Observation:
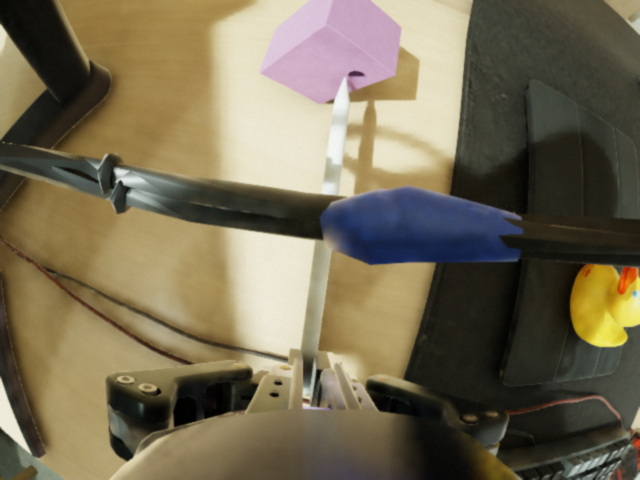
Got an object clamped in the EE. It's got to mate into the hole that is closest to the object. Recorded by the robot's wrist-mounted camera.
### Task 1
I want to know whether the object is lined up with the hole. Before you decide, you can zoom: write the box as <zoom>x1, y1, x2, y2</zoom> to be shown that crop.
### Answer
<zoom>290, 40, 390, 140</zoom>
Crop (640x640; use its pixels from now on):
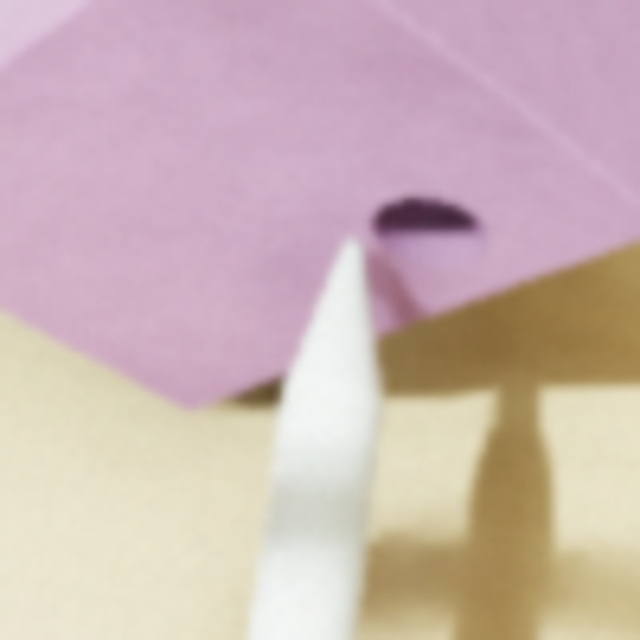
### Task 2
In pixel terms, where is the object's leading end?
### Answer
(353, 243)
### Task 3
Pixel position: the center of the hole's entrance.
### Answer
(431, 233)
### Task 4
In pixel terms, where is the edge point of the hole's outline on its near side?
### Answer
(439, 201)
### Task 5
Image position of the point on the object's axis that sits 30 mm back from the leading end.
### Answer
(315, 533)
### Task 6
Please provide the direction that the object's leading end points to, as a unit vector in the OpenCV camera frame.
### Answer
[0.13, -0.99, 0.03]
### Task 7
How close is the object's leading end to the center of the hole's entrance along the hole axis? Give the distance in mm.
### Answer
1.6 mm
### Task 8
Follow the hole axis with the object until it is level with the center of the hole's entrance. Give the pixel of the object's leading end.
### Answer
(356, 229)
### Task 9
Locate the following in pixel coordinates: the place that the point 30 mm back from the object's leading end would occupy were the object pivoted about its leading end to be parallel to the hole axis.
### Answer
(289, 526)
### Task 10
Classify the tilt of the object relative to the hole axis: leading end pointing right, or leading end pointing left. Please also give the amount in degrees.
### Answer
left, 4 degrees
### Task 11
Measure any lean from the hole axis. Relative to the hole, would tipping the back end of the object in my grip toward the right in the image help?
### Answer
No
